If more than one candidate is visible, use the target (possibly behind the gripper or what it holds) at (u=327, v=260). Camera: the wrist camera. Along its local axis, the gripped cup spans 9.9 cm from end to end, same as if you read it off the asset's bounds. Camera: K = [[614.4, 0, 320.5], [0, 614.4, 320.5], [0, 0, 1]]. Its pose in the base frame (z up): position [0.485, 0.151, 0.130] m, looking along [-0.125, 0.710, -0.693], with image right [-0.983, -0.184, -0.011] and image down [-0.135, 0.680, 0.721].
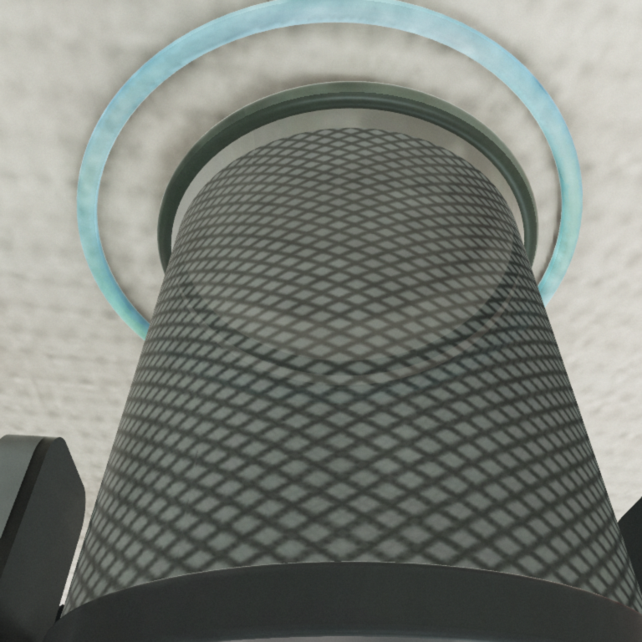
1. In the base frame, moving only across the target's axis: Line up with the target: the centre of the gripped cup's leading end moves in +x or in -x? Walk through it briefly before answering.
Move right ≈ -4.8 mm, along [-0.98, -0.21, 0.00]
Move away from the camera ≈ 8.8 mm, along [-0.21, 0.98, 0.00]
x: -4.8 × -0.98 + 8.8 × -0.21 = 2.9 mm
Final answer: +x
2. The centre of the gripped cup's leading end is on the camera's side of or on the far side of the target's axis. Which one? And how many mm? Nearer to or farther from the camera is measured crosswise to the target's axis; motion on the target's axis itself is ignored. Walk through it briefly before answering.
Leading end at x=345, y=254, target at x=327, y=260
Gap along the axis ≈ 7.8 mm
Pushed straight in, it lands at x=345, y=234
Its miss has a component of 26.3 px towards the camera
Scale that way ≈ 2.99 px/mm
Offset = 26.3 / 2.99 = 8.8 mm
Final answer: 8.8 mm to the camera's side
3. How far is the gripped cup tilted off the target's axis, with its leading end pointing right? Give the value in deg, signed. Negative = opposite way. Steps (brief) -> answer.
Leading end at x=345, y=254
50 mm back along its center line: x=349, y=426
If it were straight, that would be at x=350, y=423
The difference has a component of 0.9 px left
At about 5.25 px/mm, that's 0.9 / 5.25 = 0.2 mm
Its tail end leans asin(0.2 / 50) = 0° that way
Final answer: 0
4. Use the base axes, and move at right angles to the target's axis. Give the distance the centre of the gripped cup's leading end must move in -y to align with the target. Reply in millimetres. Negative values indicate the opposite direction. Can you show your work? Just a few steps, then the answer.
Move right ≈ -4.8 mm, along [-0.98, -0.21, 0.00]
Move away from the camera ≈ 8.8 mm, along [-0.21, 0.98, 0.00]
y: -4.8 × -0.21 + 8.8 × 0.98 = 9.6 mm
Final answer: -9.6
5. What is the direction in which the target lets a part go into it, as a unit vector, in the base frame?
[0.00, 0.00, -1.00]
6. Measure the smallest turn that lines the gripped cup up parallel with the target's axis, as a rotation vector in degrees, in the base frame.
[1, 0, 0]
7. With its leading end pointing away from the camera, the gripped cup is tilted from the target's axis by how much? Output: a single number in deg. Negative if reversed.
-1
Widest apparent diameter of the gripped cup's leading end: 373 px
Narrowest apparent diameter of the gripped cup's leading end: 289 px
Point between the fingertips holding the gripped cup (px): x=362, y=458
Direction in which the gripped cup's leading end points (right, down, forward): [0.01, -0.73, 0.68]
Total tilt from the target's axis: 1°
